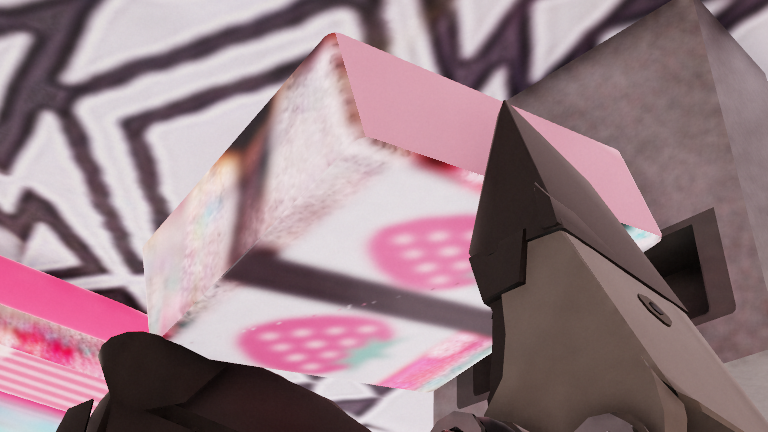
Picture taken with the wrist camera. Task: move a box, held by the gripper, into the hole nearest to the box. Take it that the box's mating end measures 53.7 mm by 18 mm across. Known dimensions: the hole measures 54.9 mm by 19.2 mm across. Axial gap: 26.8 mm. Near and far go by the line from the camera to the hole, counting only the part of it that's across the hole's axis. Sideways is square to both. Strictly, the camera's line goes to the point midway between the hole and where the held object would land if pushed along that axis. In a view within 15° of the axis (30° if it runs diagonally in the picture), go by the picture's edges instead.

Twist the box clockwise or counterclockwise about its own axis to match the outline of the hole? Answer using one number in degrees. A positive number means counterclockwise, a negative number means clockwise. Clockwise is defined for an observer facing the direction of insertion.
-11
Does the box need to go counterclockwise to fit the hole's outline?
No
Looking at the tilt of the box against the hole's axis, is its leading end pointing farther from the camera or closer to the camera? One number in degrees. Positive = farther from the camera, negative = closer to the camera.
8
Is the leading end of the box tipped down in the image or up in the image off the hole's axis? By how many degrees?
up, 8°
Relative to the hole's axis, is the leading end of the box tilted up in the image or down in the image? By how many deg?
up, 8°
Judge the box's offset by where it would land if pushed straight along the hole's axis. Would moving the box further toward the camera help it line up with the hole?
No
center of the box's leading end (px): (521, 280)
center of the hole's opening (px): (576, 315)
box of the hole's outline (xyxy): [471, 224, 710, 397]
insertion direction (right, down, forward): [0.71, 0.44, 0.55]
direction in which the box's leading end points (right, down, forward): [0.71, 0.27, 0.65]
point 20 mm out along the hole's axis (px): (513, 276)
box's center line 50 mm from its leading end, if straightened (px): (303, 142)
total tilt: 11°
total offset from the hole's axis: 10 mm
